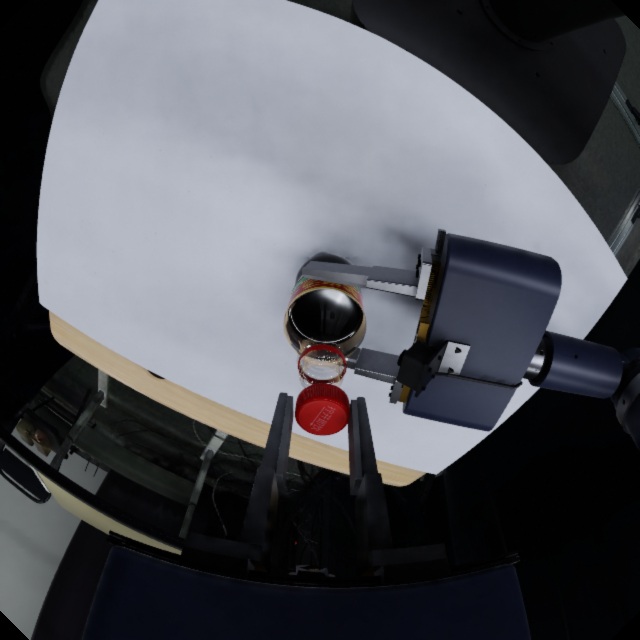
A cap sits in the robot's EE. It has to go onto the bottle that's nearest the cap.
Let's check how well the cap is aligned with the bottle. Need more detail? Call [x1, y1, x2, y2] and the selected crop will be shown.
[270, 340, 370, 440]
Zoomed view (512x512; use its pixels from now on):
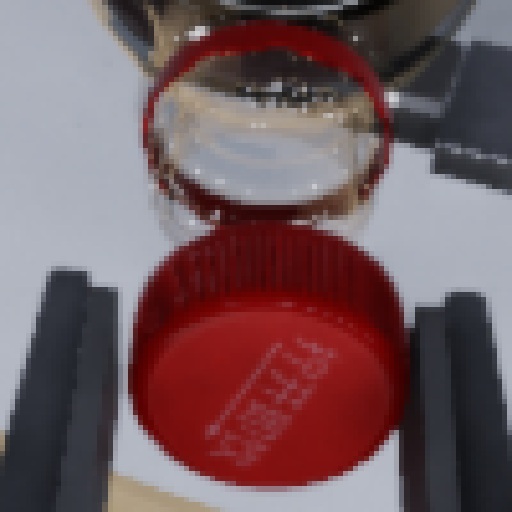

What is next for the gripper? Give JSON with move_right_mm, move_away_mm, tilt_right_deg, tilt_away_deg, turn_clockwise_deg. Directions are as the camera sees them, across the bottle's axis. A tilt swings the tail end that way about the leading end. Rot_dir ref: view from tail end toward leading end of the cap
{"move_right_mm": -1.7, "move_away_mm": -5.7, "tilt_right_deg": -1, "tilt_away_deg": 6, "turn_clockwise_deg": 0}
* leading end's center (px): (270, 325)
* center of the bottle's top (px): (262, 207)
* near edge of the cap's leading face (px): (277, 218)
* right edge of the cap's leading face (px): (405, 331)
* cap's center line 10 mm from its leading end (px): (268, 386)
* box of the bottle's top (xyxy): [152, 123, 371, 283]
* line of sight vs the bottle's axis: 43°
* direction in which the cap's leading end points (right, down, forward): [0.03, -0.42, 0.91]
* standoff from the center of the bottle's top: 13.1 mm
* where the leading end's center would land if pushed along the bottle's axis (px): (275, 244)
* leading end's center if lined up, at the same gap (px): (256, 289)
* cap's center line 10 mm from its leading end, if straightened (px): (266, 393)
